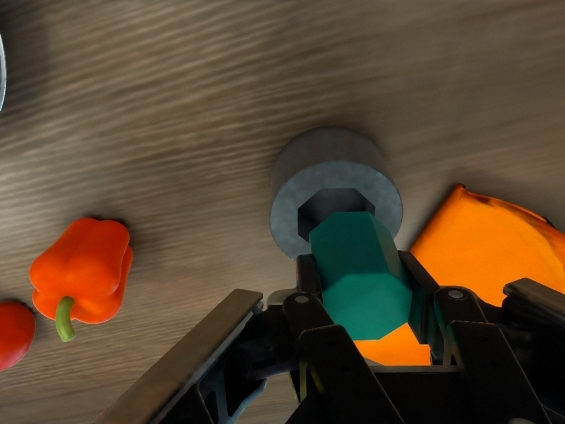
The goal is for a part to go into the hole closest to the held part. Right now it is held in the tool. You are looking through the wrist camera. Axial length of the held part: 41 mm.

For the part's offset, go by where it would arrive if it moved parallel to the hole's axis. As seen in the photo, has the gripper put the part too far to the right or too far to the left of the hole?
It has put it too far to the right.
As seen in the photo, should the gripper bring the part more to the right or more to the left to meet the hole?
It should bring it more to the left.
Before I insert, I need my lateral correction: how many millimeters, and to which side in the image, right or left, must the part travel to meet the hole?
4 mm, left
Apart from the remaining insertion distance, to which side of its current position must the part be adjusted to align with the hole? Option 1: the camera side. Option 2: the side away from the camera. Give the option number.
1
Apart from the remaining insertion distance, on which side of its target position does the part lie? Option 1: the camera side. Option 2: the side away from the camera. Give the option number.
2
